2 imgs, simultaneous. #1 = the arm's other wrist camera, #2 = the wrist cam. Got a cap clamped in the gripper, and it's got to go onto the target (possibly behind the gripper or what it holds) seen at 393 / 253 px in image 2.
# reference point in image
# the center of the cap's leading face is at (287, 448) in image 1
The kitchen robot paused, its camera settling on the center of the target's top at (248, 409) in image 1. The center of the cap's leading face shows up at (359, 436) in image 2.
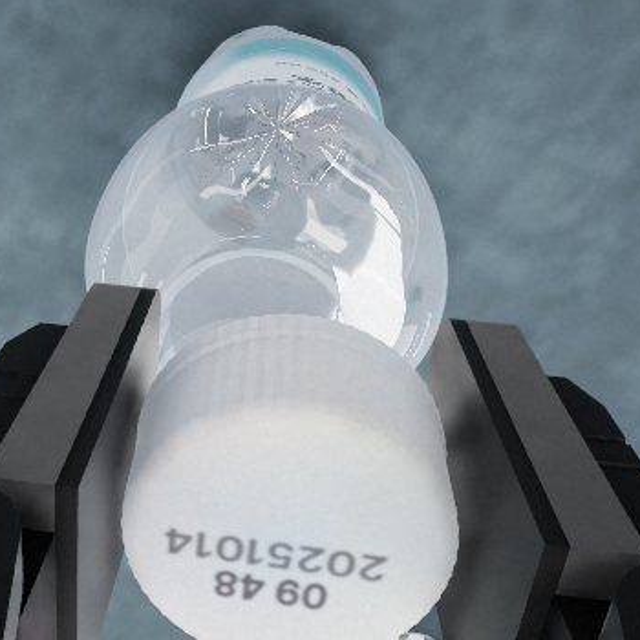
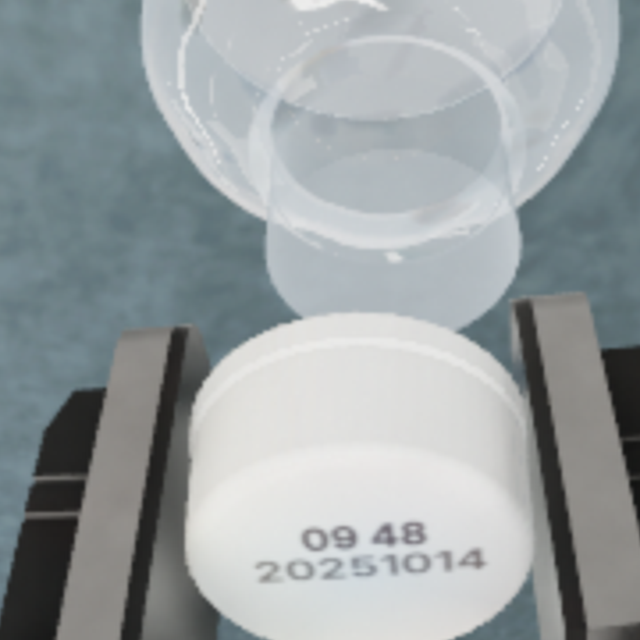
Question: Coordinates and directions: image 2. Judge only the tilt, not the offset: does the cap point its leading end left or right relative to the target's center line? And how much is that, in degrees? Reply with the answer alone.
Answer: 0.5° right
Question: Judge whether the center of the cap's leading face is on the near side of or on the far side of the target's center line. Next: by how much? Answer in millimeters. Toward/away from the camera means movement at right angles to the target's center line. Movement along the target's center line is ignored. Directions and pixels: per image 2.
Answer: 6.7 mm to the far side
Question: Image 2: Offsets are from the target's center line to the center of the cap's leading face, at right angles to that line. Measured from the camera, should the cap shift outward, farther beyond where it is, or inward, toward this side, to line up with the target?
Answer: Inward
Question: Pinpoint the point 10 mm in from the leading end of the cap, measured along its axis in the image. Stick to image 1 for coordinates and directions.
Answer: (286, 512)
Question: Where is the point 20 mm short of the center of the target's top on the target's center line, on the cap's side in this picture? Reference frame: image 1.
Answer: (237, 510)
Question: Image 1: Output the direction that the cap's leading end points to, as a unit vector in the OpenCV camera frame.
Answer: [0.12, -0.44, 0.89]
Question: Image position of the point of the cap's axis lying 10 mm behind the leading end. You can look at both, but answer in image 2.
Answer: (359, 523)
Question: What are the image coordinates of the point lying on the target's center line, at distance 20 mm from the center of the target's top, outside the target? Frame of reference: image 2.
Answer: (401, 406)
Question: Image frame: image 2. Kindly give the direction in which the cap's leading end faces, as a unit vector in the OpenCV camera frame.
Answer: [0.00, -0.67, 0.74]
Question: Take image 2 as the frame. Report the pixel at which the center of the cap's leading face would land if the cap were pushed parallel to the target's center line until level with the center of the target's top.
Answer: (356, 305)
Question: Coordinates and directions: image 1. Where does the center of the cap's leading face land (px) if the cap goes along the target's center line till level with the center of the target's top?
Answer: (289, 366)
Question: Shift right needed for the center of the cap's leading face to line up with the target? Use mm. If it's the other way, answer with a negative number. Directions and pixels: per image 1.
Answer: -4.6
